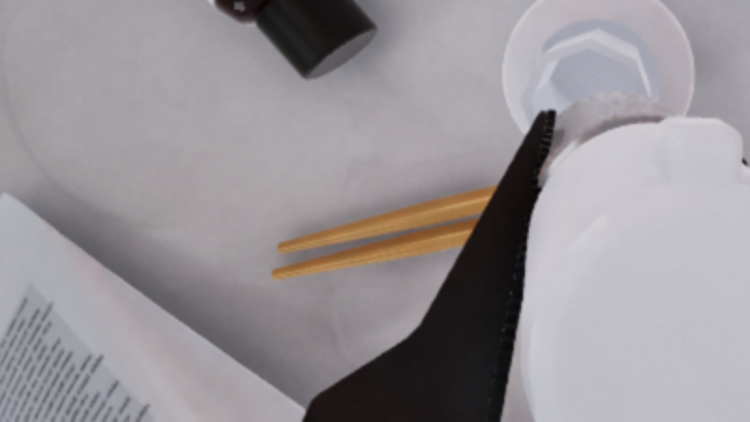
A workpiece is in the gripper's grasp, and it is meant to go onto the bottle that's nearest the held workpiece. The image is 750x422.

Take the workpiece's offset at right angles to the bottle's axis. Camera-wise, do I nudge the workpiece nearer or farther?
nearer
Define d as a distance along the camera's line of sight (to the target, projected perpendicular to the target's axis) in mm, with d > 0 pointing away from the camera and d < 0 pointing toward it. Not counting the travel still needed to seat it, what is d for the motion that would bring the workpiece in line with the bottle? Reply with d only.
-8.1
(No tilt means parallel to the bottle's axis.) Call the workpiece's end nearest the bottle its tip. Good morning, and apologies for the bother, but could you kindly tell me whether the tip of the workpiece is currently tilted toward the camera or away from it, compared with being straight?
Away
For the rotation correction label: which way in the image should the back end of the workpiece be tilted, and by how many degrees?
Left, 8°
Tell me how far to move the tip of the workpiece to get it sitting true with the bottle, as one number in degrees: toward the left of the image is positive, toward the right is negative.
-8°
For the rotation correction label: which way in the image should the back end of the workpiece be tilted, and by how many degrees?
Left, 8°
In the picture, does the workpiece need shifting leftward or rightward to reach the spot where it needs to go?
It needs shifting leftward.
